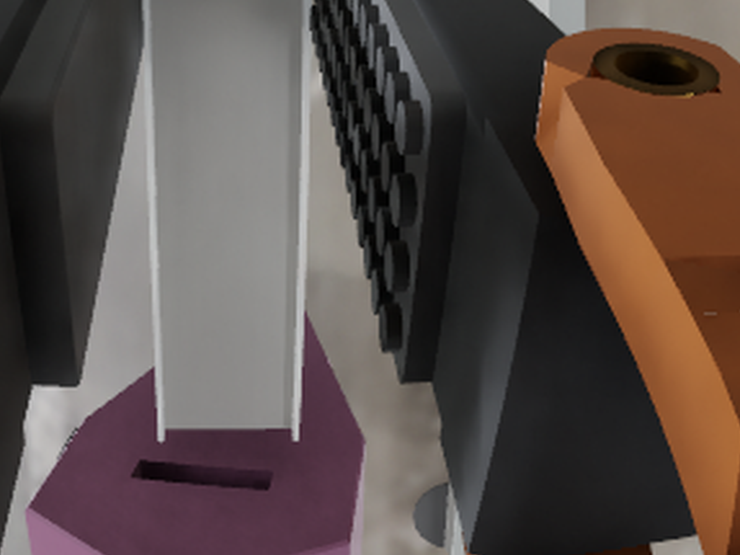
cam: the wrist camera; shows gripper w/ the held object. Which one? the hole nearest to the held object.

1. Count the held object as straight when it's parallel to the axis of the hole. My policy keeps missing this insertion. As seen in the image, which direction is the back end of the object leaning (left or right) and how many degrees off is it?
Right, 2 degrees

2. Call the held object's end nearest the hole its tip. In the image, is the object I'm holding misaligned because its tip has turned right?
No

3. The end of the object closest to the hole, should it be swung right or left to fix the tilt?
It should be swung right.

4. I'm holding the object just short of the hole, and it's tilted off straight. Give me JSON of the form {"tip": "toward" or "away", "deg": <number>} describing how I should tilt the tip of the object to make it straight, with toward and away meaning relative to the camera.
{"tip": "toward", "deg": 6}

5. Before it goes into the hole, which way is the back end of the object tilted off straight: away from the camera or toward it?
The back end is tilted 6° toward the camera.

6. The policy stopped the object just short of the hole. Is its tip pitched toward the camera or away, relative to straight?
Its tip is pitched away from the camera.

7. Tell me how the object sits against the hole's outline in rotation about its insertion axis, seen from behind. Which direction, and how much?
Counterclockwise, 12 degrees

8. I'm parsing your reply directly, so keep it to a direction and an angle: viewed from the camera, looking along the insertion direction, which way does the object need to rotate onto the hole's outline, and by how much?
clockwise 12°

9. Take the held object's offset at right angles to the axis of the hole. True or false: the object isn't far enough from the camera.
True

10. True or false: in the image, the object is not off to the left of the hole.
True

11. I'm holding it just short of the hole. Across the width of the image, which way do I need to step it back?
To the left.
